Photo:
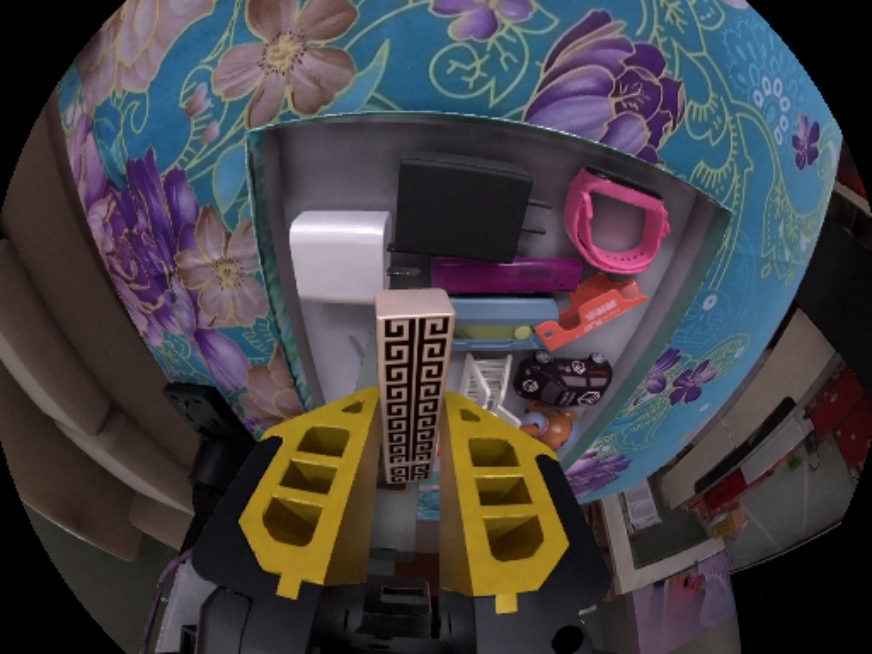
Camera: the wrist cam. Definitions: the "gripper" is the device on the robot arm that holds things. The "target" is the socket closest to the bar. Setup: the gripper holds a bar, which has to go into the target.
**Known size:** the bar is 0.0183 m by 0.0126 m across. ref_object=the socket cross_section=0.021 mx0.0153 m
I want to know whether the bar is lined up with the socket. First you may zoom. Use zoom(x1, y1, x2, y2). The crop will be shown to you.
zoom(310, 350, 510, 550)
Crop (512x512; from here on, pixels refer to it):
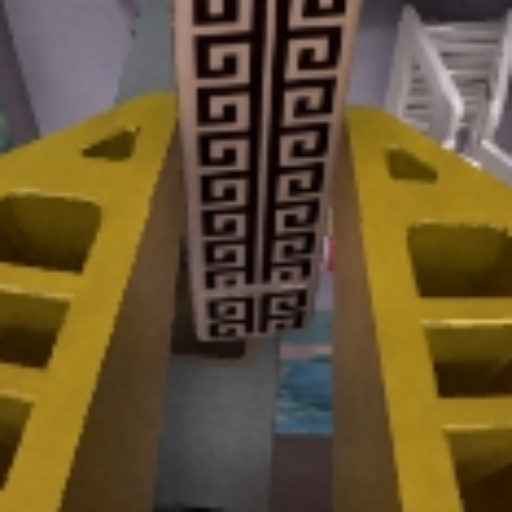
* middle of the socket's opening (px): (183, 311)
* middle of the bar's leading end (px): (248, 306)
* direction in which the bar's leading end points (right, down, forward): [-0.08, 0.82, 0.57]
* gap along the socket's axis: 2 mm

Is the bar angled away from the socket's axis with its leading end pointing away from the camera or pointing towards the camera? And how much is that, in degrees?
5 degrees towards

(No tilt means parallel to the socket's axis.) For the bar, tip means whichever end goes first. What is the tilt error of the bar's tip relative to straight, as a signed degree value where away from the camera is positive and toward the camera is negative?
-5°

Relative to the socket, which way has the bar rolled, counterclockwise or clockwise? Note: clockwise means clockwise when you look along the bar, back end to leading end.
counterclockwise

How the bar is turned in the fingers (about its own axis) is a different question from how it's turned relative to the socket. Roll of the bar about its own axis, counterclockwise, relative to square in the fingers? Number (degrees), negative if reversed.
12
